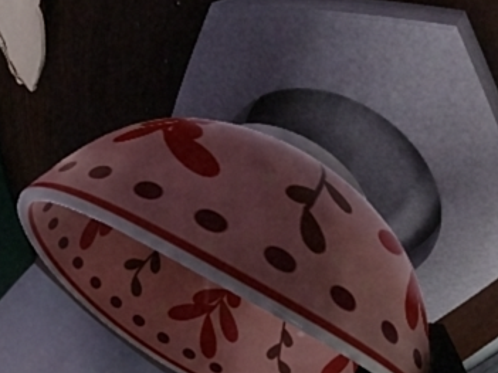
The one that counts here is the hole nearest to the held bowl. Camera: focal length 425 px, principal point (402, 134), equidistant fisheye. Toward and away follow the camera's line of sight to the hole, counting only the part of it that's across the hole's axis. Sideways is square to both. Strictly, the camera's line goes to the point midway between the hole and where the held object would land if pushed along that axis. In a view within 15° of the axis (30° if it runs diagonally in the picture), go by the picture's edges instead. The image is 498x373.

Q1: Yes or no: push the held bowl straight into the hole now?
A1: No. Tilt the held bowl's back end 7° left and 9° toward the camera, pivoting on its leading end. Move the held bowl 11.1 mm right. Then guide it straight in.
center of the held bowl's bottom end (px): (284, 194)
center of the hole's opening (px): (321, 201)
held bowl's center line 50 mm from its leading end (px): (211, 332)
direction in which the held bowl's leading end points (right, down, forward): [0.22, -0.62, 0.75]
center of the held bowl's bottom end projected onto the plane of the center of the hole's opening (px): (294, 181)
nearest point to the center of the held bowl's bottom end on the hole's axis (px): (312, 215)
